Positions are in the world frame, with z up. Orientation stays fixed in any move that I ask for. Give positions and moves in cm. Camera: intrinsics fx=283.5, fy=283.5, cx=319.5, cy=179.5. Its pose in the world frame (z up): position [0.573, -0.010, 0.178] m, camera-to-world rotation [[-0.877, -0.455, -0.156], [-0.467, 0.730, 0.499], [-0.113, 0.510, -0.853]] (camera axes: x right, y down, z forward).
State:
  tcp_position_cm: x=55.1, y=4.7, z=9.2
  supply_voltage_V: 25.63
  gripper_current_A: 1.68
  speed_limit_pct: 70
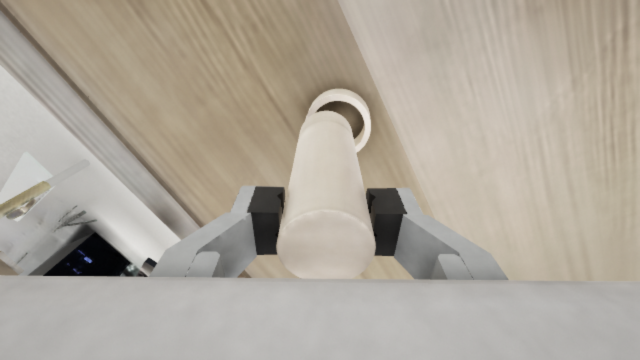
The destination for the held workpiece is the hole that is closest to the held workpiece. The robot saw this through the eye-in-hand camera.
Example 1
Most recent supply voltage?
25.63 V
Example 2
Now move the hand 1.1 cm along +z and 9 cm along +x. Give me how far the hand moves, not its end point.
x=9.0, y=0.0, z=1.1
